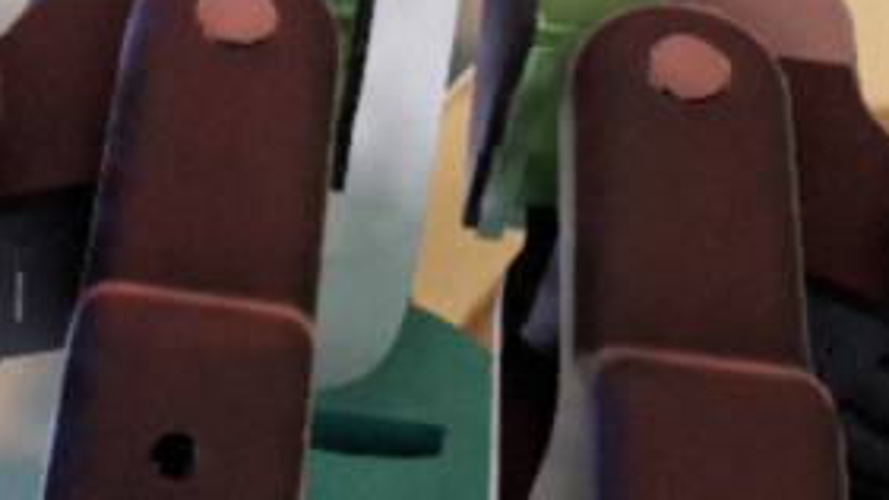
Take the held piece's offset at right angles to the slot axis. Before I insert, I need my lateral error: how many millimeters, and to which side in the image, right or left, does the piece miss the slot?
5 mm, left

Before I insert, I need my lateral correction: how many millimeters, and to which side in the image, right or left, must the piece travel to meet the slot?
5 mm, right

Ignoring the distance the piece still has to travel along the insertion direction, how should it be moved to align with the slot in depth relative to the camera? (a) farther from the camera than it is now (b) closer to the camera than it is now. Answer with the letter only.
b

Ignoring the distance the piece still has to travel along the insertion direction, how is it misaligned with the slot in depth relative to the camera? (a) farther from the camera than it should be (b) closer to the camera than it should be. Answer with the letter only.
a

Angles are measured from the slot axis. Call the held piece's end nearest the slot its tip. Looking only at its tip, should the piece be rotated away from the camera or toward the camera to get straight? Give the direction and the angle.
Toward the camera, 5°

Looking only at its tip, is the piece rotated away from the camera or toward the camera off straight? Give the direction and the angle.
Away from the camera, 5°
